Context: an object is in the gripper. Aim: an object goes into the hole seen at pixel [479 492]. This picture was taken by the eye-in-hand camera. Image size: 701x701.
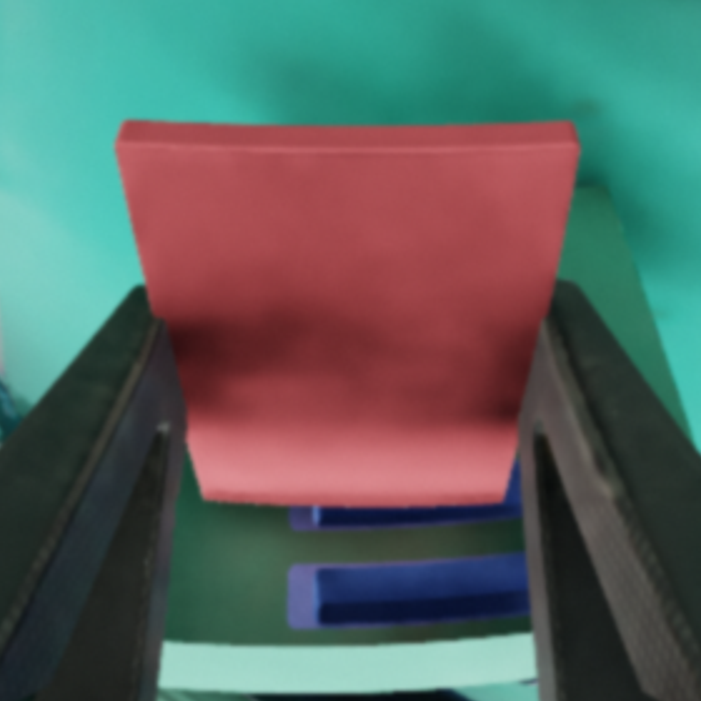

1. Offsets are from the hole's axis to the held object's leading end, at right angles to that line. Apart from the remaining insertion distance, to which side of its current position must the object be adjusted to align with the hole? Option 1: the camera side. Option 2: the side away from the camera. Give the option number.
2
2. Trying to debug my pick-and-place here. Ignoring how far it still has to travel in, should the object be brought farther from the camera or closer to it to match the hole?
Farther
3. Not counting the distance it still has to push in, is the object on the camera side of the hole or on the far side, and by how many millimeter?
On the camera side, 2.1 mm.
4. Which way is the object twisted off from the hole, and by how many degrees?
Clockwise, 3°
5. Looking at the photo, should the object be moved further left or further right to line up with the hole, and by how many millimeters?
Further right, 16.8 mm
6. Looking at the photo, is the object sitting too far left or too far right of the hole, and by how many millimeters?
Too far left, 16.8 mm
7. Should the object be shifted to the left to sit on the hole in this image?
No
